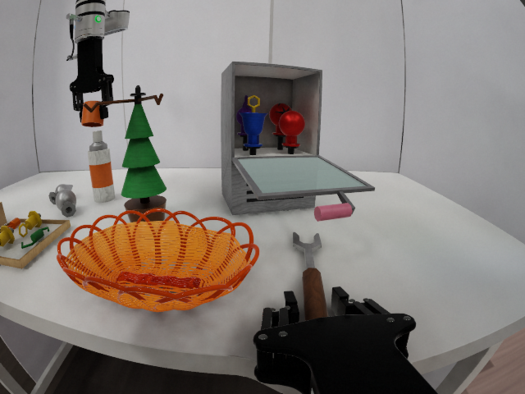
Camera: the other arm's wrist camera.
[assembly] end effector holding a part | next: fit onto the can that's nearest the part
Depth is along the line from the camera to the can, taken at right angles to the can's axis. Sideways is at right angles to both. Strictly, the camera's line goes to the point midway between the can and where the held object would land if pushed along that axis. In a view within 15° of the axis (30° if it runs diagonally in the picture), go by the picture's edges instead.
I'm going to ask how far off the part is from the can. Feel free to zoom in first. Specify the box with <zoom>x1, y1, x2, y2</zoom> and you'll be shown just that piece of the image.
<zoom>40, 60, 140, 160</zoom>
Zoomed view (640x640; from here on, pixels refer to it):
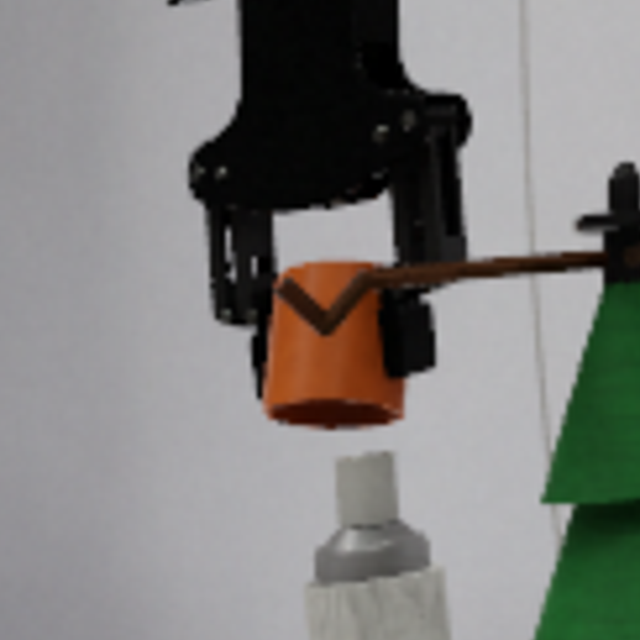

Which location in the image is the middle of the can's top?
[364, 455]

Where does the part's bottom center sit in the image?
[333, 415]

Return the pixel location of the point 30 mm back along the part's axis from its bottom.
[343, 313]

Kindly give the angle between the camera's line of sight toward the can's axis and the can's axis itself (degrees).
88 deg

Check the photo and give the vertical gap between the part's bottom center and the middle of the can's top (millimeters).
12.3 mm

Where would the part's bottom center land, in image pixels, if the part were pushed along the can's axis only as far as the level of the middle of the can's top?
[336, 458]

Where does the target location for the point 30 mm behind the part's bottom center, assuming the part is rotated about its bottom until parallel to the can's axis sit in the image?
[329, 310]

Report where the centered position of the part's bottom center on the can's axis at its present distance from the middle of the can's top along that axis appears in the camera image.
[362, 411]

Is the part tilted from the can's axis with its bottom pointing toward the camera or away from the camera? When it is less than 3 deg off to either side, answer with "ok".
toward

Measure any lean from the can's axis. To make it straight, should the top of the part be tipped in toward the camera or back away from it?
It should be tipped 12 degrees in toward the camera.

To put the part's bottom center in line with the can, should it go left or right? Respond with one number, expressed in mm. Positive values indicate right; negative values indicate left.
8.5

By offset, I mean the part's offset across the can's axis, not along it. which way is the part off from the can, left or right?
left

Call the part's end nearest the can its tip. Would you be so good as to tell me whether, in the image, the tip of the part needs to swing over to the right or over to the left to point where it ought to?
It needs to swing 8° over to the right.

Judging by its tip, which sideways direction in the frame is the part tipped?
Left
